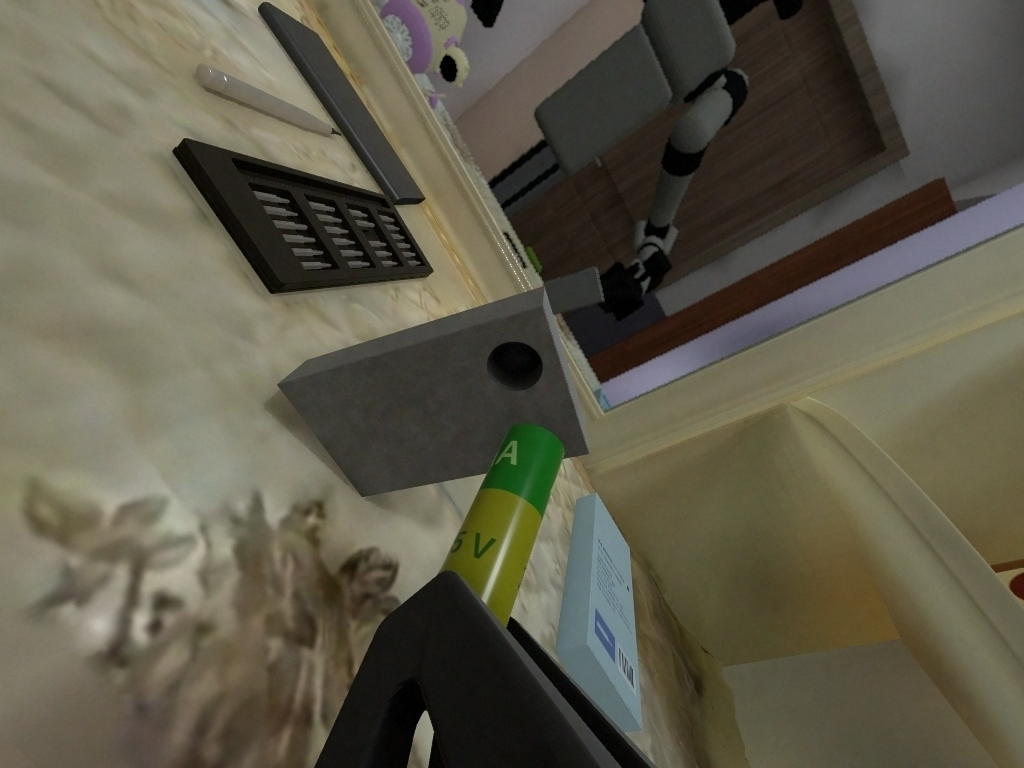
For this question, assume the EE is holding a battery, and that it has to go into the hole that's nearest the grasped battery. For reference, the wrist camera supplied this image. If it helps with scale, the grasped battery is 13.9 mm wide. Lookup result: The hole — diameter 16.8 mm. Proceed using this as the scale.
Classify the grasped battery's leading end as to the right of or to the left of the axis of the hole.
Right
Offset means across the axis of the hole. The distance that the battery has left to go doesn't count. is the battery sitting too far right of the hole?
yes
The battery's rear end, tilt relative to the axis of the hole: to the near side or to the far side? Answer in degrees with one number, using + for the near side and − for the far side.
-14
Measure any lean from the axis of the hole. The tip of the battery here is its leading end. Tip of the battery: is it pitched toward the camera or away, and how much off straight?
Toward, 14°
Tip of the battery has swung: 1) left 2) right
2
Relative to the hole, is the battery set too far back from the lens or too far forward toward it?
Too far back from the lens, 2 mm.
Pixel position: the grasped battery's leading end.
[536, 439]
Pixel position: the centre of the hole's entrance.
[514, 367]
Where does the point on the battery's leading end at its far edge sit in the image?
[535, 457]
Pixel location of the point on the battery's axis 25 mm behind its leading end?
[495, 540]
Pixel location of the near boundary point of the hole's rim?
[517, 341]
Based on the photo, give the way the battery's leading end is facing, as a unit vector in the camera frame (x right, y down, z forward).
[0.36, -0.66, 0.67]
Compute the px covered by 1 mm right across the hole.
3.3
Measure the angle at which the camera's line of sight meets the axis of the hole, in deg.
29
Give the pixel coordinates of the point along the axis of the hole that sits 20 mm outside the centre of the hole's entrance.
[507, 405]
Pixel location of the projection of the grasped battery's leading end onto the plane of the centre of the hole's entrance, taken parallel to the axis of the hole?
[540, 376]
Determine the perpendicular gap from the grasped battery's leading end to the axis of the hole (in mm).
8
